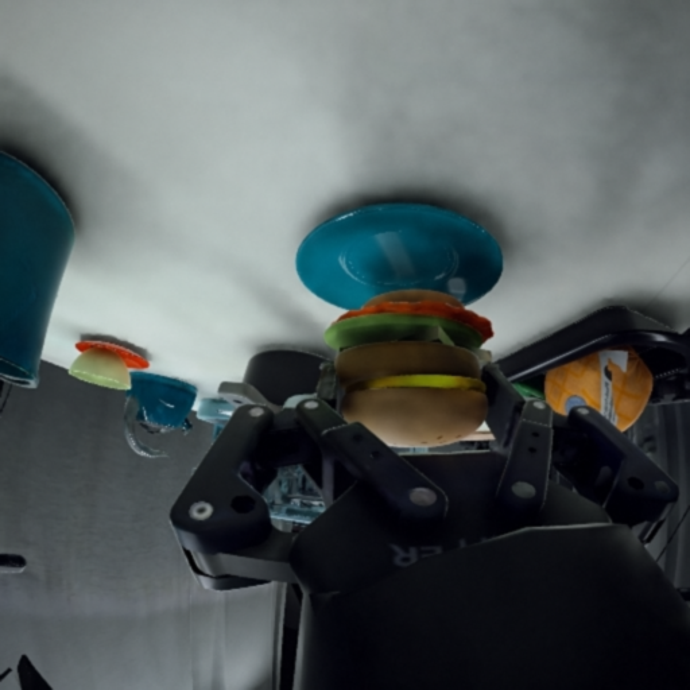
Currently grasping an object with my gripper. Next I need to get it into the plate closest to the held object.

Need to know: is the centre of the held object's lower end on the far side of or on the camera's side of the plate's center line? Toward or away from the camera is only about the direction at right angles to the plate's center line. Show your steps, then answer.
Leading end at (412, 308), plate at (399, 276)
Gap along the axis ≈ 11.5 mm
Pushed straight in, it lands at (412, 287)
Its miss has a component of 11.9 px away from the camera
Scale that way ≈ 1.0 px/mm
Offset = 11.9 / 1.0 = 11.9 mm
Answer: Far side
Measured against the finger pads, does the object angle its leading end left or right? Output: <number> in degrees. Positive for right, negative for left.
+1
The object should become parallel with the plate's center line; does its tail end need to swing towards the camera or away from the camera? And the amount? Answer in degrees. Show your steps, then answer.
If it were straight, the object would be seen about 64° from end-on
It's seen about 69° from end-on
Its tail end leans 69 - 64 = 5° away from the camera, so its leading end points towards the camera
Answer: Towards, 5°
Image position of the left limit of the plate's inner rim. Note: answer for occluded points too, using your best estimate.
(303, 278)
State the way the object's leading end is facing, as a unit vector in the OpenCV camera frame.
[0.04, -0.96, 0.26]
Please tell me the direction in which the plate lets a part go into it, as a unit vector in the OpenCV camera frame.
[0.06, -0.94, 0.33]
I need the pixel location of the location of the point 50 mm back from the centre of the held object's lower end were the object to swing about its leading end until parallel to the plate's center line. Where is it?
(412, 409)
